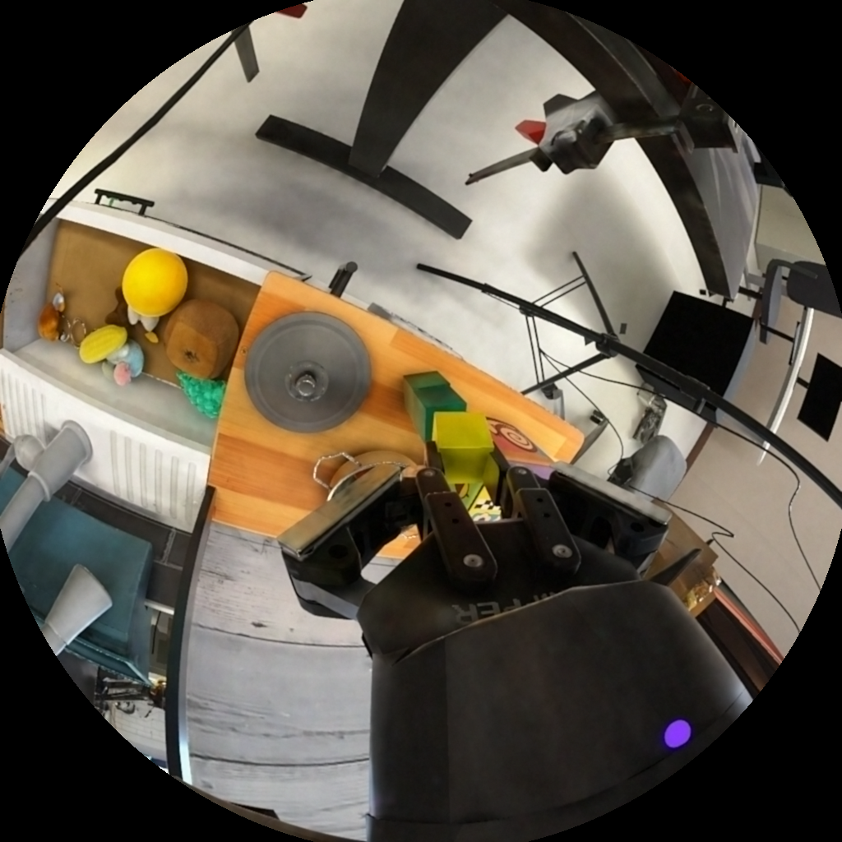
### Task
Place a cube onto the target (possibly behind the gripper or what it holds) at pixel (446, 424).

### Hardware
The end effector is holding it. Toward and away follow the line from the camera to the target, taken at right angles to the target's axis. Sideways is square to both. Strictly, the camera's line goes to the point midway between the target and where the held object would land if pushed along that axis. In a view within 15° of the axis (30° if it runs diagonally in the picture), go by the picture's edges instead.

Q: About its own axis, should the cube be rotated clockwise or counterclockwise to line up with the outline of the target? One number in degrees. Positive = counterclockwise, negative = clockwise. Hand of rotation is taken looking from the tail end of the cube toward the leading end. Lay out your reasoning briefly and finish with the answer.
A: Across its leading end, its midline runs from (432, 430) to (479, 431)
Matched to the target, that would run from (432, 430) to (479, 431)
So it's rolled about 0°
So: 0
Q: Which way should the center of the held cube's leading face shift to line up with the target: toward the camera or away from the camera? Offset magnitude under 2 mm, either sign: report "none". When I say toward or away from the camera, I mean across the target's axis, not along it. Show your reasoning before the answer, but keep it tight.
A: Leading end at (456, 431), target at (446, 424)
Gap along the axis ≈ 20.1 mm
Pushed straight on, it lands at (444, 415)
Its miss has a component of 8.0 px toward the camera
Scale that way ≈ 1.21 px/mm
Offset = 8.0 / 1.21 = 6.6 mm
So: away
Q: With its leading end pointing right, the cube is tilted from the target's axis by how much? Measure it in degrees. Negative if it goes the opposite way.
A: +19
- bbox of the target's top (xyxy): [424, 402, 467, 446]
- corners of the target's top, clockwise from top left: (425, 408), (467, 402), (464, 439), (424, 446)
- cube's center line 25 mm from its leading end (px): (462, 462)
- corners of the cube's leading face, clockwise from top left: (434, 411), (484, 412), (475, 447), (431, 448)
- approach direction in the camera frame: [-0.30, -0.48, 0.83]
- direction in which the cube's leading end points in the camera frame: [-0.03, -0.66, 0.75]
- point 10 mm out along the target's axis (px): (451, 432)
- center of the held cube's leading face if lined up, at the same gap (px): (457, 440)
